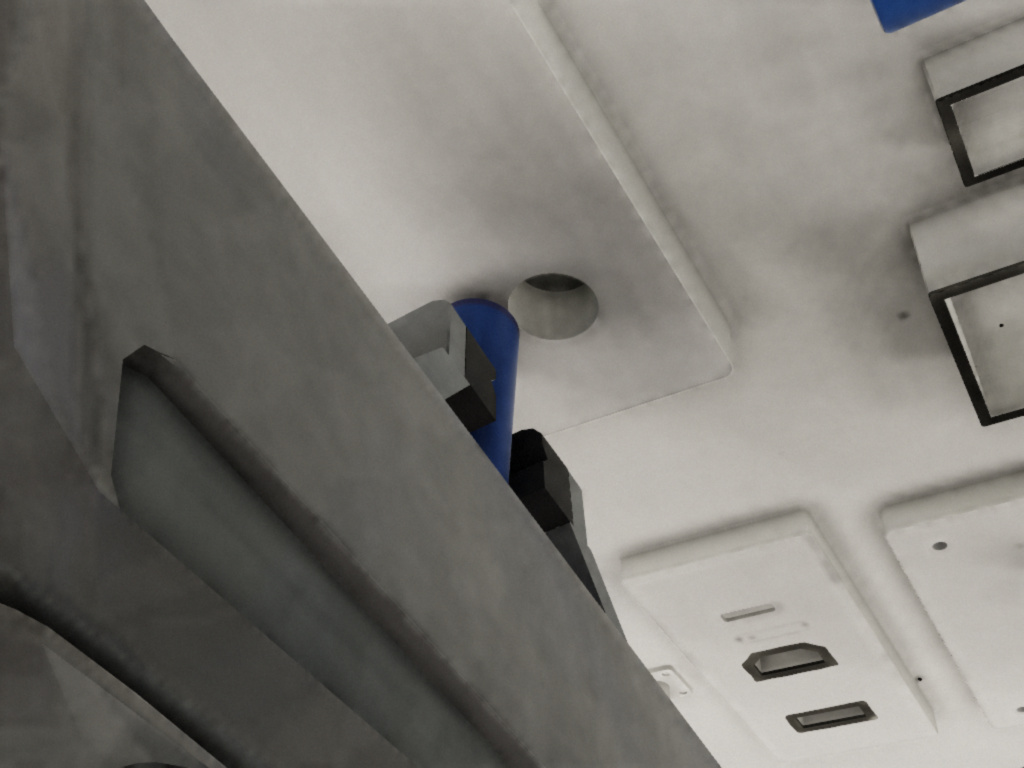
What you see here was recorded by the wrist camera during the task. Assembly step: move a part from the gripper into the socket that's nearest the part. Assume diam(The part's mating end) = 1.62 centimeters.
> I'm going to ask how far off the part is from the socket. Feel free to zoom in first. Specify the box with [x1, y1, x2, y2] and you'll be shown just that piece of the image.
[270, 120, 700, 550]
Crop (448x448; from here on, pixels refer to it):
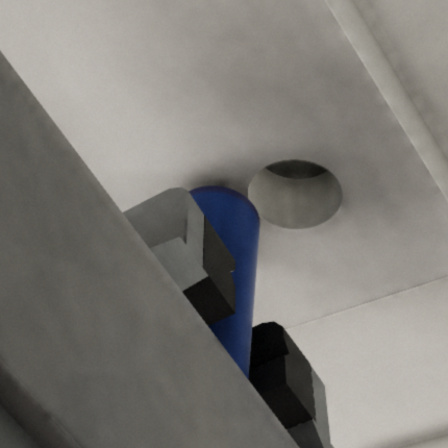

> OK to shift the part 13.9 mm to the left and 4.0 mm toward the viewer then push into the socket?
Not yet. That move goes the wrong way. Swing the part's tail end 7° away from the viewer, pivoting on its leading end. Move the part 13.9 mm to the right and 4.0 mm toward the viewer. Then guide it straight in.
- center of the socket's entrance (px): (295, 196)
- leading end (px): (215, 220)
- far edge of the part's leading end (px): (213, 255)
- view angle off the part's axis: 37°
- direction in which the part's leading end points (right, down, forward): [0.05, -0.64, 0.77]
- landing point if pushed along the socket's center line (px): (217, 205)
